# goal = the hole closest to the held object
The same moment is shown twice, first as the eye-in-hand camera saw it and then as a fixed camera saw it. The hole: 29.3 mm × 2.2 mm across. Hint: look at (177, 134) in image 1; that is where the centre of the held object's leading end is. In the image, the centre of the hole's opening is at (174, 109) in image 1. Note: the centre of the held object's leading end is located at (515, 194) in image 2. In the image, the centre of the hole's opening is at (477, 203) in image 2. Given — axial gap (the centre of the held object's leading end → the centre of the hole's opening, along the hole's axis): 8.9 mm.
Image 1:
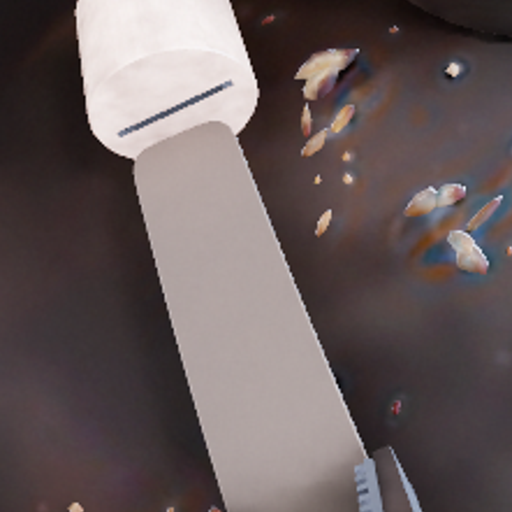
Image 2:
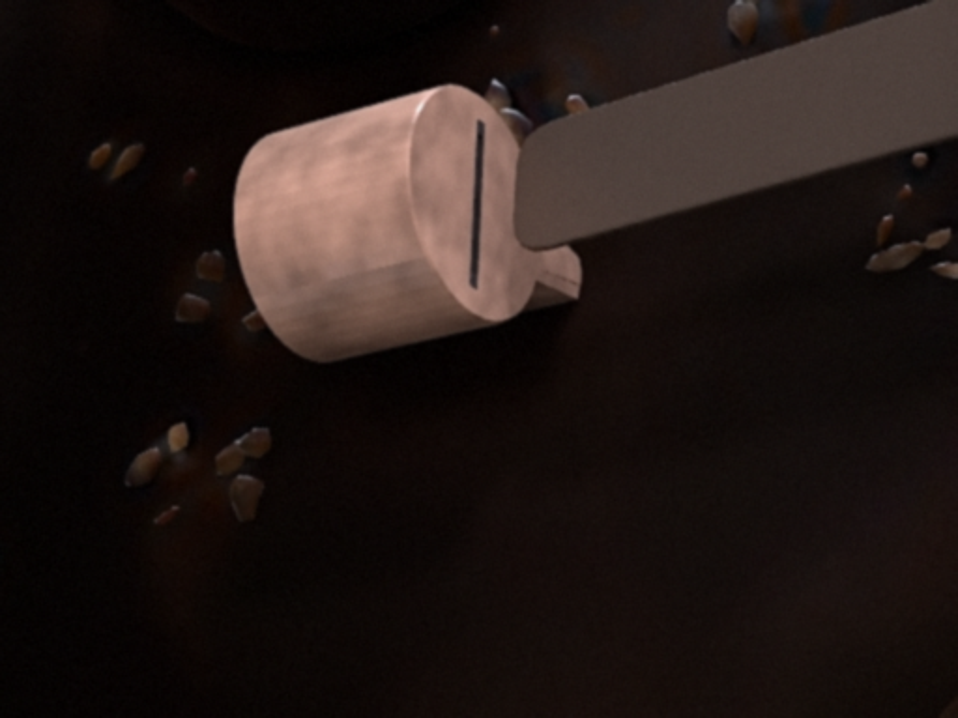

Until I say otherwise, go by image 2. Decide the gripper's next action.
Tilt the held object's rear end 3 degrees closer to the camera, pivoting on its leading end. Roll it 6 degrees counterclockwise, as seen from its rear end. Move the held object 0.7 mm farther from the camera. Then slide it straight in.

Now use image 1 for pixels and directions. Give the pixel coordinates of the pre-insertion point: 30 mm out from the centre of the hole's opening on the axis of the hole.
(195, 199)

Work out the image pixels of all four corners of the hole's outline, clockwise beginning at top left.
(125, 129), (221, 84), (224, 88), (129, 133)

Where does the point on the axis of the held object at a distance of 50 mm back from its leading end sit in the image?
(230, 298)

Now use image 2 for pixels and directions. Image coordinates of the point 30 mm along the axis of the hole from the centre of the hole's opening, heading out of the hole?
(614, 168)

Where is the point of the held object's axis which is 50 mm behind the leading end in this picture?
(755, 124)

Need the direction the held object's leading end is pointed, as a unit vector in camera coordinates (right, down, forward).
[-0.85, 0.22, 0.48]

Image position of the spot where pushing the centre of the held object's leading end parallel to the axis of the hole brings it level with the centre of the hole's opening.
(475, 204)

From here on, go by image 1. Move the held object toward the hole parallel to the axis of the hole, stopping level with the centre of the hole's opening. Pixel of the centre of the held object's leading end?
(171, 109)

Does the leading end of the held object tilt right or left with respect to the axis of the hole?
Left

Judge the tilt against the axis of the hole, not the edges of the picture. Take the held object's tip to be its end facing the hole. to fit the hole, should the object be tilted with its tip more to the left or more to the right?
right

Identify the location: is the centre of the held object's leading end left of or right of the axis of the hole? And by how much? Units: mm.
Left, 0.6 mm
